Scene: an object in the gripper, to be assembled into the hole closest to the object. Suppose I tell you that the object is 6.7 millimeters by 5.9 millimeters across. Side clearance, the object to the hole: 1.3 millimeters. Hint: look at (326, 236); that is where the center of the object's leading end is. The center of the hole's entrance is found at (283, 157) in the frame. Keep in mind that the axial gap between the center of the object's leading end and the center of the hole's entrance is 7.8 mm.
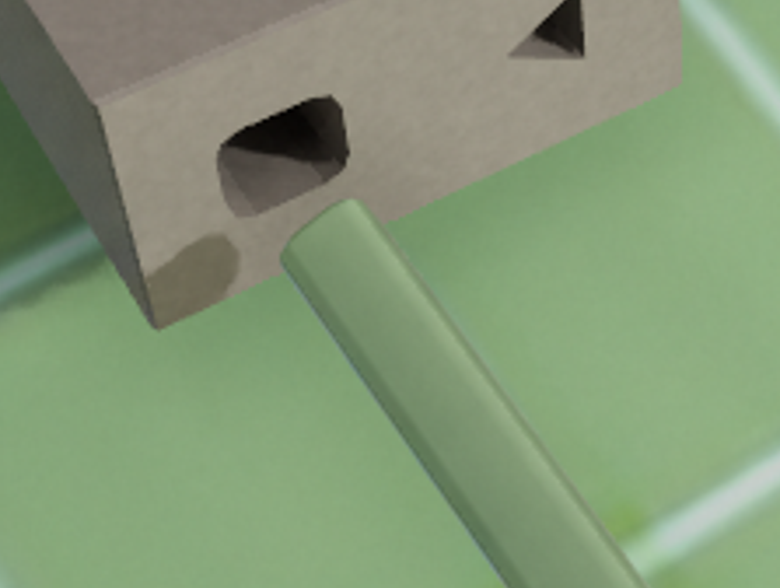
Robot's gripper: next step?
Twist the object 21 deg clockwise, as seen from its tail end. Then slide it straight in.
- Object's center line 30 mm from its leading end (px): (560, 562)
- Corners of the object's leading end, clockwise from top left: (264, 247), (347, 181), (385, 225), (305, 289)
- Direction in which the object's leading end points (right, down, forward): [-0.54, -0.56, 0.63]
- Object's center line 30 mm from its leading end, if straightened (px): (559, 568)
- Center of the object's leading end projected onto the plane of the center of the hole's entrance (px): (274, 162)
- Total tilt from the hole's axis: 1 deg
